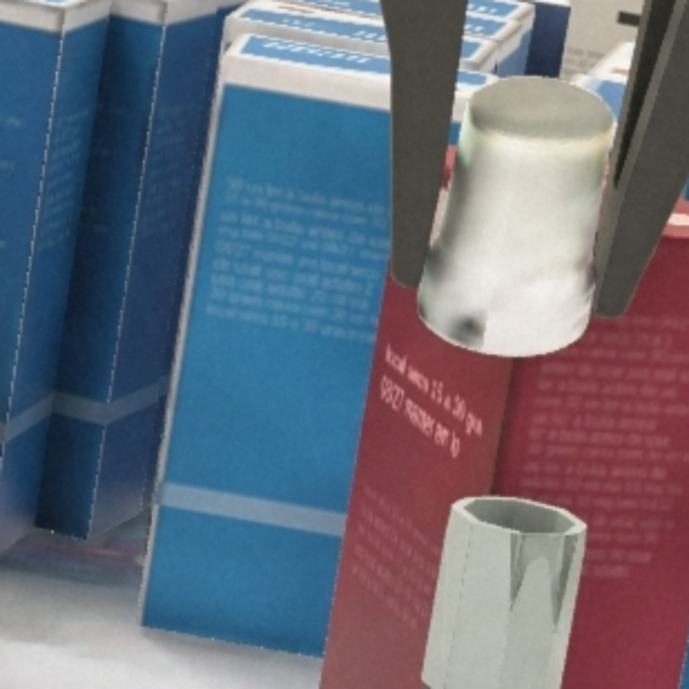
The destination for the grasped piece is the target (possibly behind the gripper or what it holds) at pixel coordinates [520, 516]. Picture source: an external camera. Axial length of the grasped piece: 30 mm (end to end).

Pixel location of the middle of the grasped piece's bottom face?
(501, 315)
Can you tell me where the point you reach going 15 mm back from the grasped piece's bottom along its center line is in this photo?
(521, 211)
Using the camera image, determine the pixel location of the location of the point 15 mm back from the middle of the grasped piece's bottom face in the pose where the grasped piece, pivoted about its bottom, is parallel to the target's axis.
(521, 198)
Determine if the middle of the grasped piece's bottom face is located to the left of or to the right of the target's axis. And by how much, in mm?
Left, 6.5 mm
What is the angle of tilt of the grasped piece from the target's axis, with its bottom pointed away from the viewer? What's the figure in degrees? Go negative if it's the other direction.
18
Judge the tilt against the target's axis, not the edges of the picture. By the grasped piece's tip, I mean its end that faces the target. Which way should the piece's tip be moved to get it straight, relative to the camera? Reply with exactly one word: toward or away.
toward
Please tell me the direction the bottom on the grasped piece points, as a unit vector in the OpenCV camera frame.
[-0.13, 0.85, 0.50]
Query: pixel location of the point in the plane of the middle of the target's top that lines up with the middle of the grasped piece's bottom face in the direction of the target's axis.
(469, 508)
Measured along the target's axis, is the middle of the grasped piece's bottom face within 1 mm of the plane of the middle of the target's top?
No
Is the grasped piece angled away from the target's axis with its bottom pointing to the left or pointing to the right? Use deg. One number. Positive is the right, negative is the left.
-1
